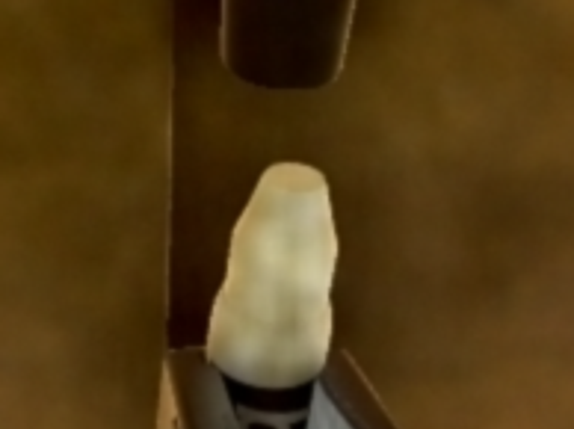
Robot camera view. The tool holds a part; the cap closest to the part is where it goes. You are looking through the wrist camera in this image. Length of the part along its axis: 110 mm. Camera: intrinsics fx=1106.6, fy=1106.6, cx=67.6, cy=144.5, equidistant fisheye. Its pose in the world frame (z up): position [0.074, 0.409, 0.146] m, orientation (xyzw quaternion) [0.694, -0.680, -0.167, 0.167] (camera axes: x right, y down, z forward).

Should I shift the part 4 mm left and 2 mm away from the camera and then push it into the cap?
Yes. It's already straight, so go ahead.
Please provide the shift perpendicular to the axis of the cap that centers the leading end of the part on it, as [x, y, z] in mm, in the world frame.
[0.0, 3.1, -2.5]
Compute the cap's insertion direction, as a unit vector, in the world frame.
[1.00, 0.00, 0.00]
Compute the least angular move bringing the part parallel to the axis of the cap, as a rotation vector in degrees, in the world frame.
[0, 0, 1]
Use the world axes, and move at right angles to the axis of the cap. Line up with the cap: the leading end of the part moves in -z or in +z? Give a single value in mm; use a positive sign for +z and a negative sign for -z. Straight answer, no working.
-3
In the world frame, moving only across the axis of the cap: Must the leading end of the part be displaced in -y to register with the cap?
no
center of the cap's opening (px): (281, 63)
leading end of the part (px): (295, 177)
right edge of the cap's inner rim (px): (338, 70)
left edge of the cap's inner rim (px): (223, 57)
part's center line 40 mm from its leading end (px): (255, 410)
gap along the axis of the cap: 15 mm
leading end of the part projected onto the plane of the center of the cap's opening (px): (308, 72)
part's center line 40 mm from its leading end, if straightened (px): (260, 409)
